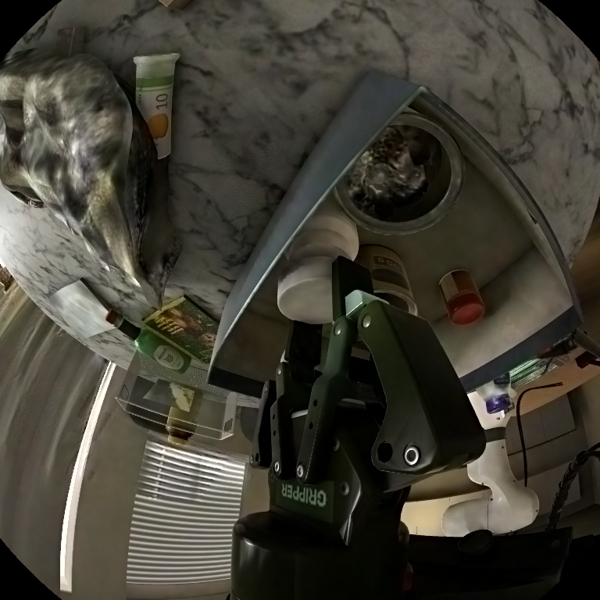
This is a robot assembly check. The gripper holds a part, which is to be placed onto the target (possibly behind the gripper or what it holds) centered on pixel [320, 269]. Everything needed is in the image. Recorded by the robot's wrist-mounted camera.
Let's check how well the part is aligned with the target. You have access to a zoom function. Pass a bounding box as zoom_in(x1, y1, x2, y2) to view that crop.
zoom_in(240, 210, 370, 340)
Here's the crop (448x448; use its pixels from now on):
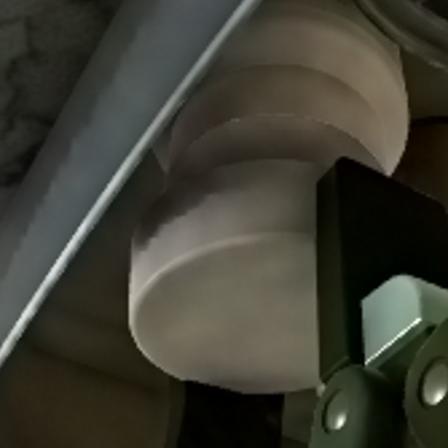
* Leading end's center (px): [265, 251]
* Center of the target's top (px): [277, 206]
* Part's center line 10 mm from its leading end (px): [269, 299]
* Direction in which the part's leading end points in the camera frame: [-0.03, -0.83, 0.56]
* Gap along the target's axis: 8 mm
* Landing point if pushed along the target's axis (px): [266, 218]
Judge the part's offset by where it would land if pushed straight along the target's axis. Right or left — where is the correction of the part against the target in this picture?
Right
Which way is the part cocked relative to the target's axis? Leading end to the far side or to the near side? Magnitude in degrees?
Near side, 6 deg
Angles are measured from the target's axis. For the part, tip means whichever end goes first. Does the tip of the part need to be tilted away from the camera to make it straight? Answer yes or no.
yes
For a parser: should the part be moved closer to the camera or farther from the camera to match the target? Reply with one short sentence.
It should be moved closer to the camera.
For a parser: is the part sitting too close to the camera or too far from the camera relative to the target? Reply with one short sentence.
It is too far from the camera.
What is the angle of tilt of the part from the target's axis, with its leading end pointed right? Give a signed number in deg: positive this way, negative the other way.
-5
